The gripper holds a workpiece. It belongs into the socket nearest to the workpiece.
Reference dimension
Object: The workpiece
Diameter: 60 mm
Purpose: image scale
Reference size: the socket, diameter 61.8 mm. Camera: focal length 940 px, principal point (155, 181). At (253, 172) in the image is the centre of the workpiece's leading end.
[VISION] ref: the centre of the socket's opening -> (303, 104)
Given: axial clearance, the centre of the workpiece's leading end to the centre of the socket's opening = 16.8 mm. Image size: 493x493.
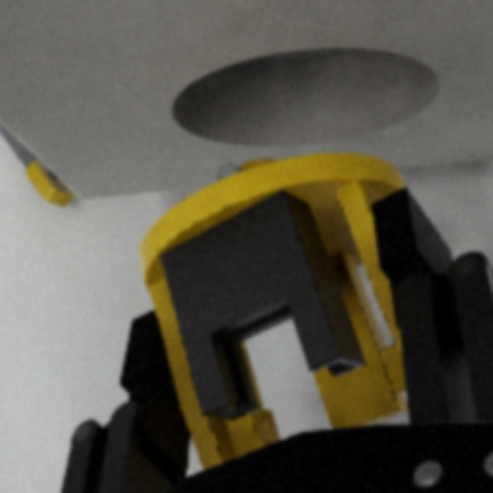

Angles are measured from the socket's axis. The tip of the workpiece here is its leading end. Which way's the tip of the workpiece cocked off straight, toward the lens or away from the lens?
Away
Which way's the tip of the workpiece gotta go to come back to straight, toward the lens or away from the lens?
Toward
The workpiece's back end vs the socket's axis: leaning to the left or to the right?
right
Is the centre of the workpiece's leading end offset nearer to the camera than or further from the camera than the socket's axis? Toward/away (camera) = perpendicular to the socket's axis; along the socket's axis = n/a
nearer
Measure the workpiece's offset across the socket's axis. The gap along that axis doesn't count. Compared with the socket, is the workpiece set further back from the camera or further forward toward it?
Further forward
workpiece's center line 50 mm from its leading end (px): (322, 381)
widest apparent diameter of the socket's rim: 268 px
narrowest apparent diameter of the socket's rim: 95 px
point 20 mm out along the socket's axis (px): (311, 185)
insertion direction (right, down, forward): [-0.04, -0.96, 0.29]
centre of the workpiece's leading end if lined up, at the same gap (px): (310, 172)
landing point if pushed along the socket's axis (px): (247, 103)
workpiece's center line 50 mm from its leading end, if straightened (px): (270, 397)
